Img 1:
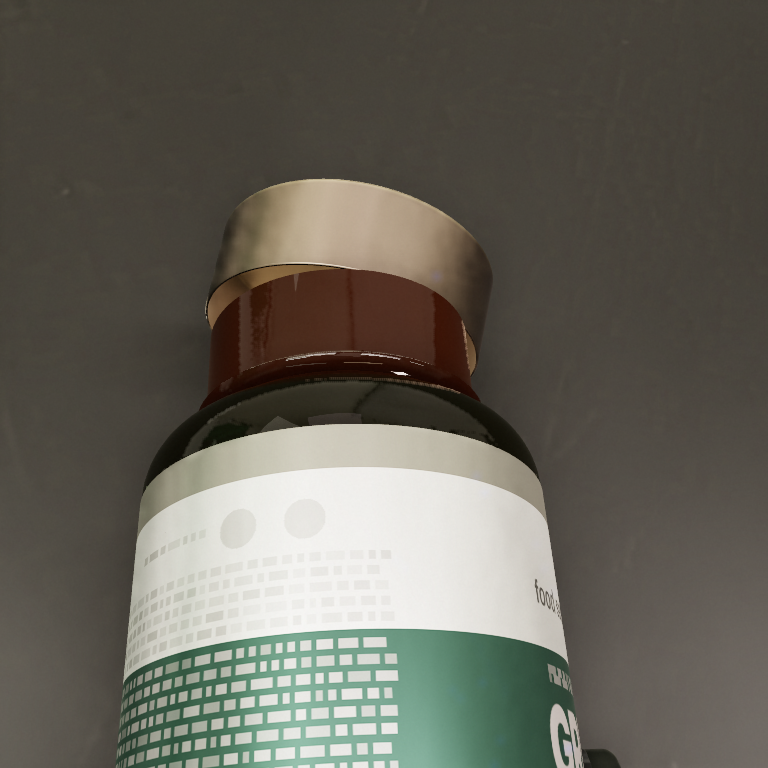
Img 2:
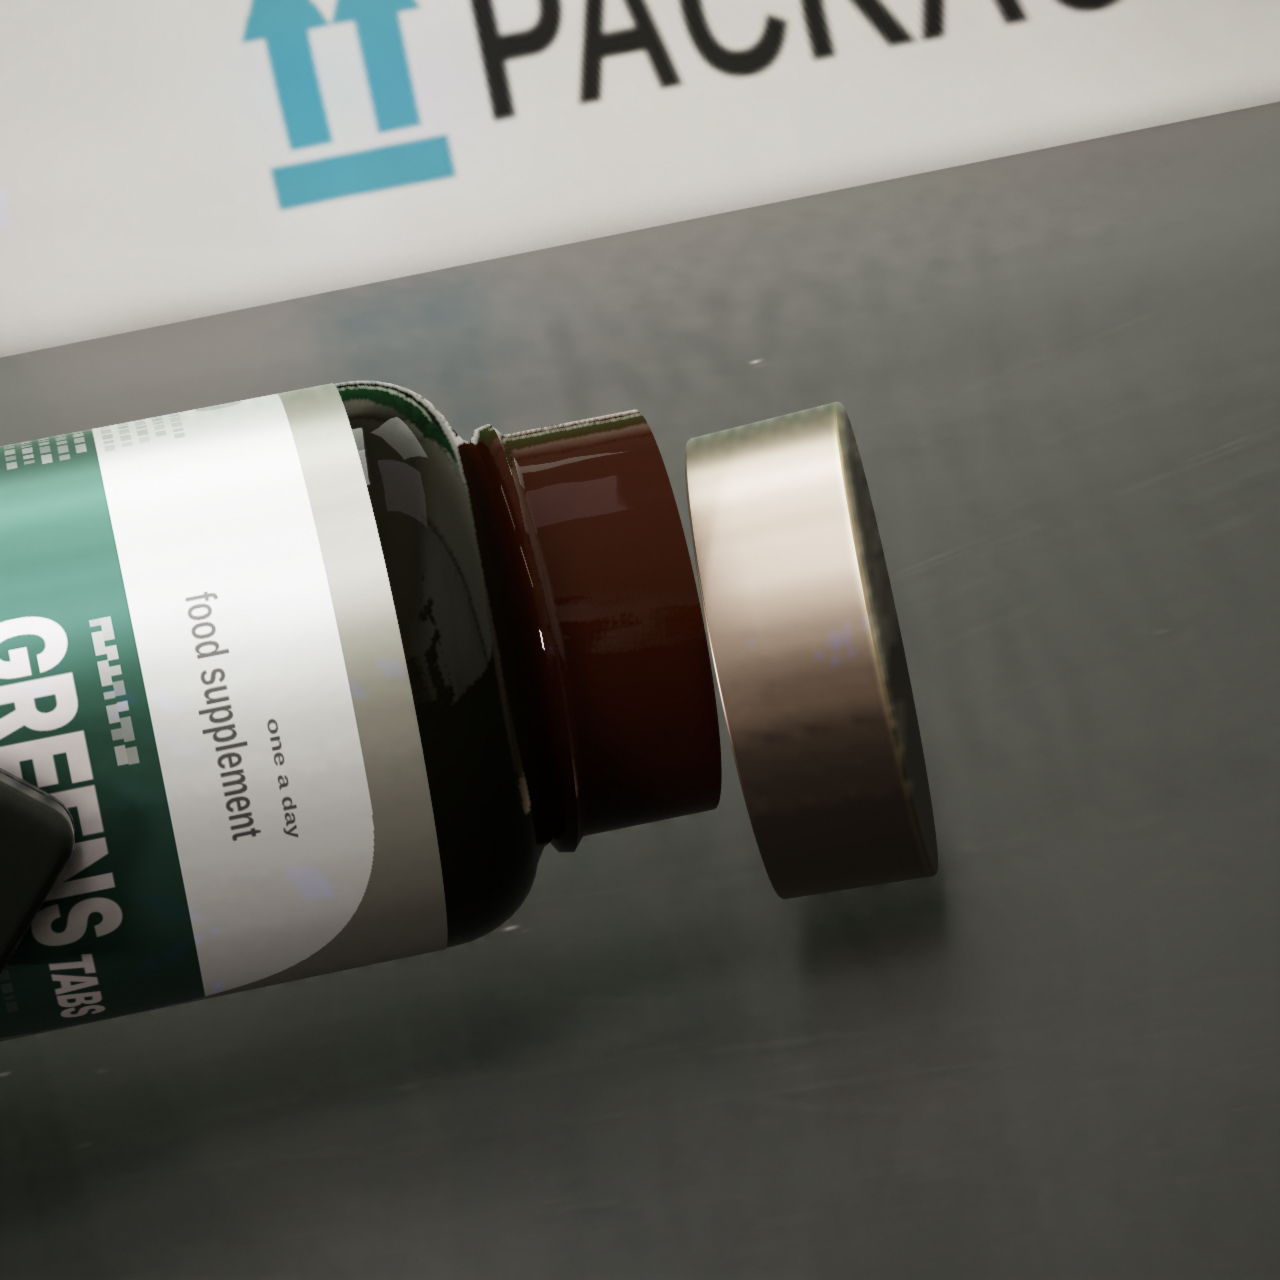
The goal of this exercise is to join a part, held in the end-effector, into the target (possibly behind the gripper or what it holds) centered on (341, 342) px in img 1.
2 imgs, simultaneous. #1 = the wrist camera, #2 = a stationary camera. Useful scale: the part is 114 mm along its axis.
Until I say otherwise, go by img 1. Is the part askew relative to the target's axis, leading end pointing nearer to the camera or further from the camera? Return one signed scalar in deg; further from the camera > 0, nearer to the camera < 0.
+5.8
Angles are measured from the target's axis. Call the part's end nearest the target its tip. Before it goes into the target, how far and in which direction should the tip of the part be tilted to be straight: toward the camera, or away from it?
5.8° toward the camera
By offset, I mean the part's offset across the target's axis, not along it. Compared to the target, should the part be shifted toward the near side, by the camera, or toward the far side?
Toward the far side, 9 mm.
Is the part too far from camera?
No
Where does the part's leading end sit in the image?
(339, 346)
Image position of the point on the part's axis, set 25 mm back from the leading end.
(342, 474)
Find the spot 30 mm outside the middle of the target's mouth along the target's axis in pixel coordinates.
(308, 490)
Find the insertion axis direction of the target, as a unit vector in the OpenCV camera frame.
[0.17, -0.88, 0.44]
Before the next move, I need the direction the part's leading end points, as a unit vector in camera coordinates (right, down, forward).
[-0.05, -0.86, 0.50]
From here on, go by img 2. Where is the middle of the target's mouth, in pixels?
(737, 668)
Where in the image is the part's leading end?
(673, 609)
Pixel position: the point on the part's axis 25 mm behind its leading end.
(453, 653)
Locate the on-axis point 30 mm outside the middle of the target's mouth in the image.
(477, 721)
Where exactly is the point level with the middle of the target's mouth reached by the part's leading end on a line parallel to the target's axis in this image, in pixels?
(720, 600)
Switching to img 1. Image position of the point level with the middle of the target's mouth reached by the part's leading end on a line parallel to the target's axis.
(345, 320)
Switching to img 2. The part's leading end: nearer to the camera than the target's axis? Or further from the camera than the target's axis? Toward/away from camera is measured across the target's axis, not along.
nearer
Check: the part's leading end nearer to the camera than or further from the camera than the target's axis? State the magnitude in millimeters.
3 mm nearer
